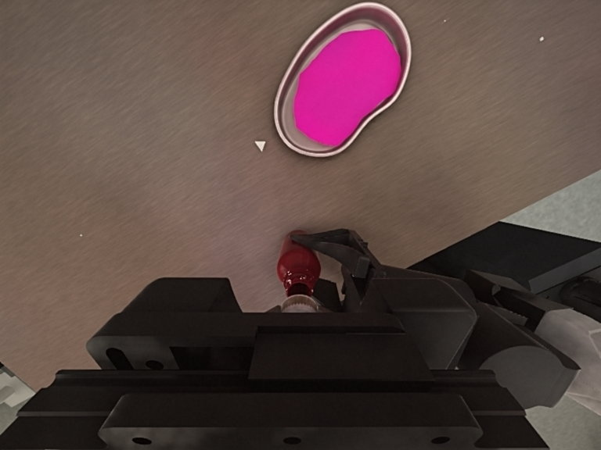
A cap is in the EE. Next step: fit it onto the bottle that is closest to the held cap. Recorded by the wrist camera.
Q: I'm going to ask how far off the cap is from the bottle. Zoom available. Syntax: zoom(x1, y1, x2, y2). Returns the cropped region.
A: zoom(230, 250, 330, 350)
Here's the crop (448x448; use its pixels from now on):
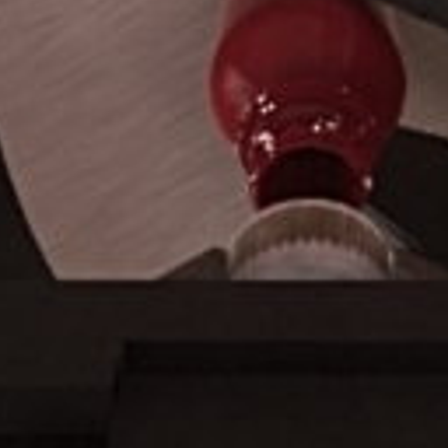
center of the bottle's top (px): [309, 191]
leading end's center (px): [307, 267]
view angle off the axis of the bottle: 33.1°
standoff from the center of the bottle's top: 27.9 mm
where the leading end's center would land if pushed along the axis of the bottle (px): [306, 180]

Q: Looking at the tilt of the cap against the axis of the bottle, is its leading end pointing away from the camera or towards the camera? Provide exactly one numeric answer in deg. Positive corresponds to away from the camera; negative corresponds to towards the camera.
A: -5.2
